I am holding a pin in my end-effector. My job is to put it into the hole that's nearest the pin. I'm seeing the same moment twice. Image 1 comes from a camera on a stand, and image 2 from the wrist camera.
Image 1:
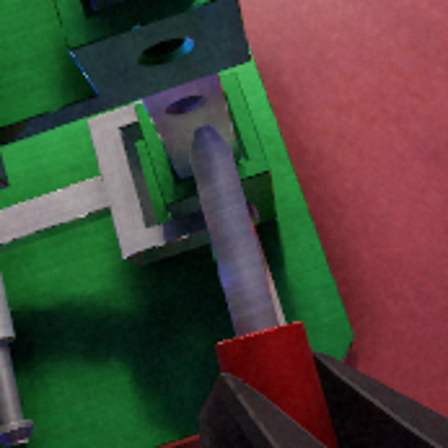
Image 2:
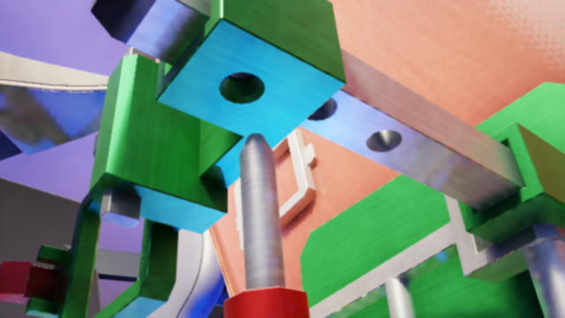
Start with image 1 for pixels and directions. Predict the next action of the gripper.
Tilt the pin's tail end 3° to the right and 4° nearer to the camera, pivoting on its leading end. Move the pin 1.7 mm to the left and 1.3 mm nearer to the camera. Then slide it straight in.
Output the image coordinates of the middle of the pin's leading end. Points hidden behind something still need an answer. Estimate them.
(203, 127)
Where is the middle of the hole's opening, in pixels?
(164, 50)
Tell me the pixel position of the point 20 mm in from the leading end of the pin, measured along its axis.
(240, 266)
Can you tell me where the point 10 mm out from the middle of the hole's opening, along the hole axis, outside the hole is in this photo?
(185, 113)
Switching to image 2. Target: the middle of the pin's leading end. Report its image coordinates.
(255, 136)
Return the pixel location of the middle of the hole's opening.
(242, 87)
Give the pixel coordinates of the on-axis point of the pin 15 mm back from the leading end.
(260, 214)
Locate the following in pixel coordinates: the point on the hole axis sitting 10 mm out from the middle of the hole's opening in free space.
(243, 128)
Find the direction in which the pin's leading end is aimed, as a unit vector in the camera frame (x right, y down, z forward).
[-0.08, -0.85, 0.52]
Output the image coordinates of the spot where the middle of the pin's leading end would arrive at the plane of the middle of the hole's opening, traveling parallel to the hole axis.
(252, 85)
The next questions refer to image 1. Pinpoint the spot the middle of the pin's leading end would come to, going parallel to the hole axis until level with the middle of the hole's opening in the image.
(177, 50)
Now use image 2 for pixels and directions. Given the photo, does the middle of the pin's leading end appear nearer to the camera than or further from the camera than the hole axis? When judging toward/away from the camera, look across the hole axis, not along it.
Nearer
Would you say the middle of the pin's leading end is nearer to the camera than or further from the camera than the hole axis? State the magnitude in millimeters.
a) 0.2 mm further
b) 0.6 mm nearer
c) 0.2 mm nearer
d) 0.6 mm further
b
